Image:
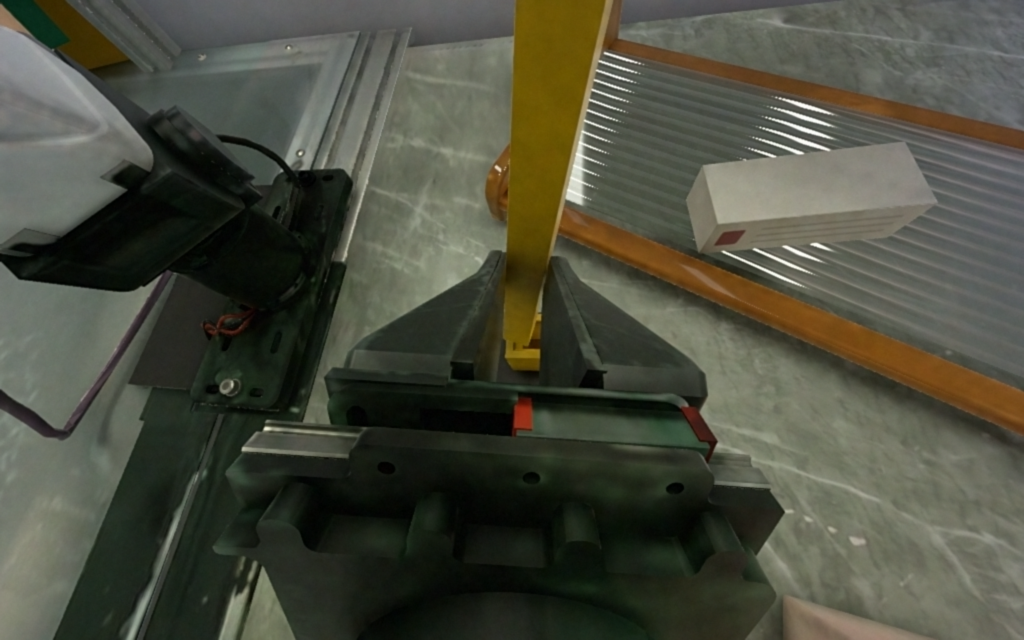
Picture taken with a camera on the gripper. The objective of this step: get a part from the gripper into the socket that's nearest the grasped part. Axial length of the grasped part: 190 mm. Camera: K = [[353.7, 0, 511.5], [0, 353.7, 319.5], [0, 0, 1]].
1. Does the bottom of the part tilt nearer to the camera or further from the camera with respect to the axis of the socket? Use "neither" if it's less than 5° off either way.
neither
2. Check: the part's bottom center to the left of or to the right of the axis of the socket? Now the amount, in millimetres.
5.0 mm left
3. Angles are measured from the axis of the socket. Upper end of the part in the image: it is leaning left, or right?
right
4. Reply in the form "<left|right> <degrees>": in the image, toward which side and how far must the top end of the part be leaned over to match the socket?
left 11
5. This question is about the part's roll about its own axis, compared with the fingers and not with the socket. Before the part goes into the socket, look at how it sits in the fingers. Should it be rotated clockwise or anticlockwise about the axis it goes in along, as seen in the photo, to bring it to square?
It should be rotated anticlockwise.
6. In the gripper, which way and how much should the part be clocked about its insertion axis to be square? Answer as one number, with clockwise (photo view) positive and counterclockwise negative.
-14°
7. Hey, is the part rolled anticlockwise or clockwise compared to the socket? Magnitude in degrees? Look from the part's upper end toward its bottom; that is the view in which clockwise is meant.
15° clockwise
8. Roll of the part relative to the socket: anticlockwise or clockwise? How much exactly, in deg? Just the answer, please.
15° clockwise
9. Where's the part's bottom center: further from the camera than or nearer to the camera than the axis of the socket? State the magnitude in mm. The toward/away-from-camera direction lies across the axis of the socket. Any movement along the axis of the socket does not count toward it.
2.1 mm further
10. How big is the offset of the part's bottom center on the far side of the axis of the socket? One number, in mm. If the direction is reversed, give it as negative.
2.1
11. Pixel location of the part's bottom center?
(519, 333)
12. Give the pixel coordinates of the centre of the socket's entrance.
(529, 335)
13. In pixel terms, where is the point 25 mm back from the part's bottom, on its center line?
(521, 313)
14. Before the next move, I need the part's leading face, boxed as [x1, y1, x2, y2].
[504, 319, 533, 347]
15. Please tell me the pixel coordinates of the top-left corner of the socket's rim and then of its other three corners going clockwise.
(515, 321), (545, 321), (544, 350), (513, 350)
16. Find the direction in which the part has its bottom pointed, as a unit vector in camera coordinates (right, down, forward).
[-0.04, 0.41, 0.91]
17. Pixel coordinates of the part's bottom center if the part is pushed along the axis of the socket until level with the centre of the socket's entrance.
(519, 335)
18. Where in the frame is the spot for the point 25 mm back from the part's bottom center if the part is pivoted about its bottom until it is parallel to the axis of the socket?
(512, 316)
